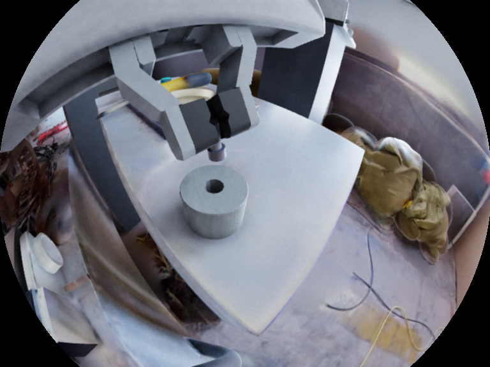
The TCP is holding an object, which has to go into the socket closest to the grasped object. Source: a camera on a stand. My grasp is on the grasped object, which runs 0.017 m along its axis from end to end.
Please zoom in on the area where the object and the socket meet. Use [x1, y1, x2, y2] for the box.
[150, 100, 260, 210]
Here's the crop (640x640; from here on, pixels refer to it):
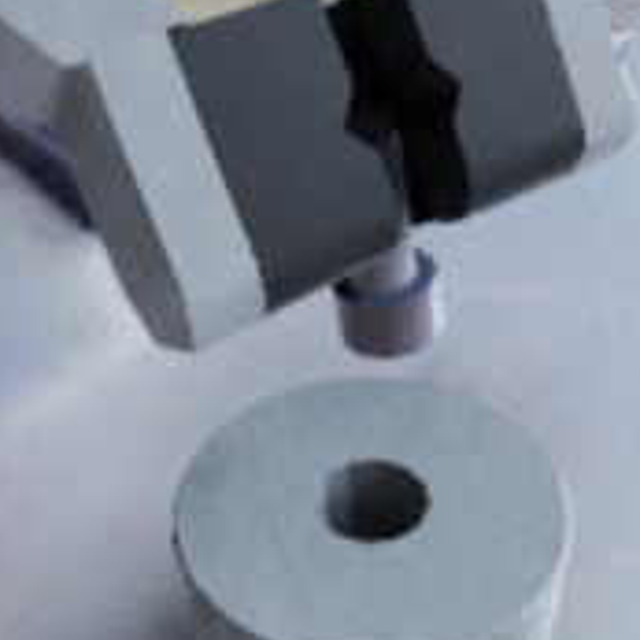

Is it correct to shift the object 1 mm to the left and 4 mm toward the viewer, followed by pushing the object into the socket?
Not yet. Tilt the object's top 9 degrees to the right and 3 degrees away from the viewer, pivoting on its leading end. Then make that move, and push it straight in.
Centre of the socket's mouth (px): (371, 499)
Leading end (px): (391, 325)
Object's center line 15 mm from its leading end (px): (365, 153)
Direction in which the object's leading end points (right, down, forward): [0.02, 0.67, 0.74]

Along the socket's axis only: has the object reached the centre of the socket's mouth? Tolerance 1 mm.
No
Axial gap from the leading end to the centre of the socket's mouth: 15 mm
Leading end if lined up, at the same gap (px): (373, 352)
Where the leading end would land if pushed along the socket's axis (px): (387, 470)
